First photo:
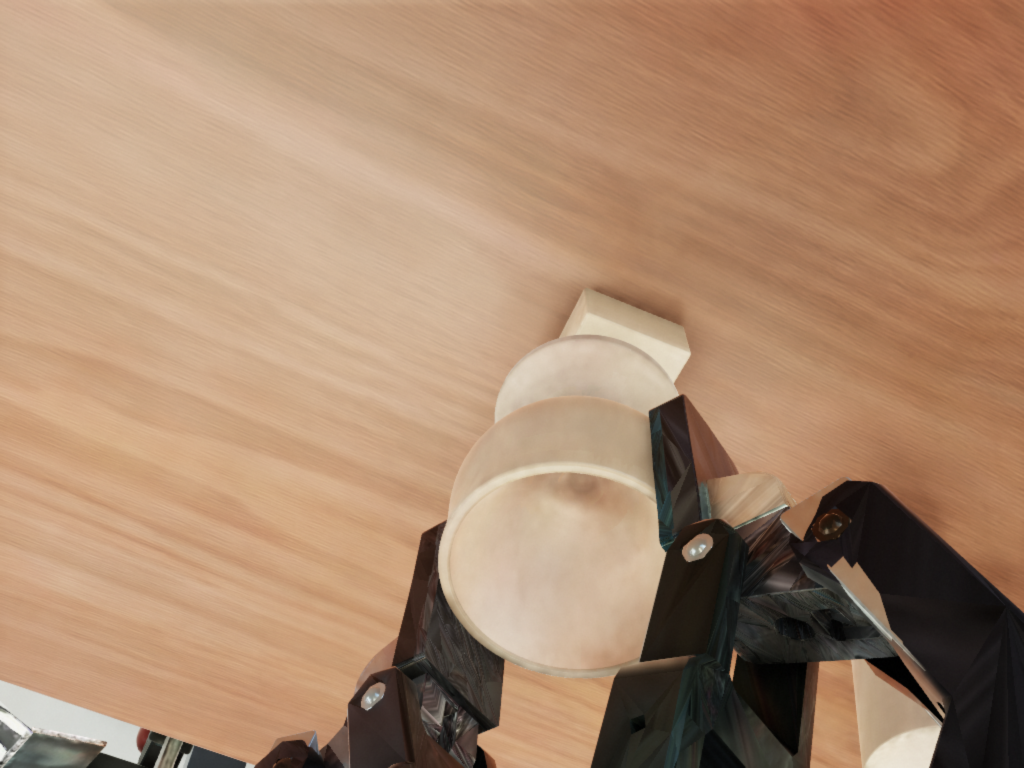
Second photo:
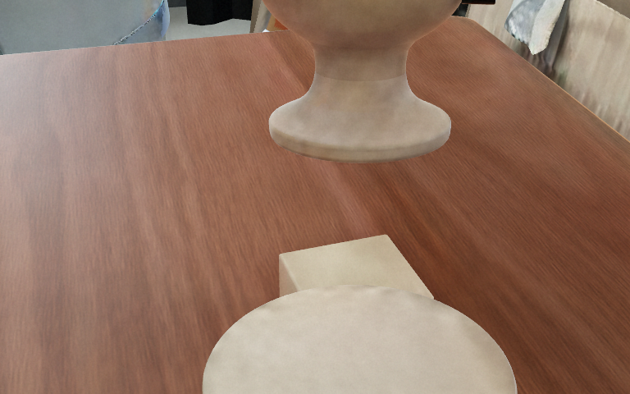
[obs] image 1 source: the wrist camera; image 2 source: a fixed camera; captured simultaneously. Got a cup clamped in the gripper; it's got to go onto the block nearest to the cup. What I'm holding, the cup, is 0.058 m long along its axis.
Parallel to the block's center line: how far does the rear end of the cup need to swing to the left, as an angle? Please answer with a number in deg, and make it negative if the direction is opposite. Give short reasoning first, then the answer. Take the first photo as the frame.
Leading end at (588, 416)
50 mm back along its center line: (572, 551)
If it were straight, that would be at (598, 571)
The difference has a component of 23.4 px to the left
At about 5.58 px/mm, that's 23.4 / 5.58 = 4.2 mm
Its rear end leans asin(4.2 / 50) = 5° that way, so its leading end points to the right
Answer: -5
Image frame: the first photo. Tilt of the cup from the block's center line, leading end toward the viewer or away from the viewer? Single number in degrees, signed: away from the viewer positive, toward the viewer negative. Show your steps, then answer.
If it were straight, the cup would be seen about 34° from end-on
It's seen about 29° from end-on
Its rear end leans 34 - 29 = 5° toward the viewer, so its leading end points away from the viewer
Answer: +5
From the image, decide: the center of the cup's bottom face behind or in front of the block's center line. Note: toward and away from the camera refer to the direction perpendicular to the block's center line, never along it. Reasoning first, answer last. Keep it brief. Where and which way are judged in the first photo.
The first photo: leading end at (588, 416), block at (615, 378)
The second photo: leading end at (359, 134), block at (353, 273)
Let g be the gap along the axis, d the offset away from the first photo's camera, and s the offset to the right in the first photo
s ≈ -7.0 mm
In the first photo it looks 7.9 mm out along the axis: 0.53 g + 0.85 d + 0.02 s = 7.9
In the second photo it looks 32.1 mm out along the axis: 0.83 g - 0.44 d - 0.36 s = 32.1
Solving: g = 30.6 mm, d = -9.6 mm
Answer: In front
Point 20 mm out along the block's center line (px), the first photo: (620, 422)
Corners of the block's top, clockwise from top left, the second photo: (277, 252), (387, 232), (436, 296), (314, 322)
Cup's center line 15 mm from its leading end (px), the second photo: (360, 70)
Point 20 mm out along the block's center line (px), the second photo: (355, 200)
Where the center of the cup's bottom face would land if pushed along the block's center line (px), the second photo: (357, 246)
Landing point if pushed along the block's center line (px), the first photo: (584, 348)
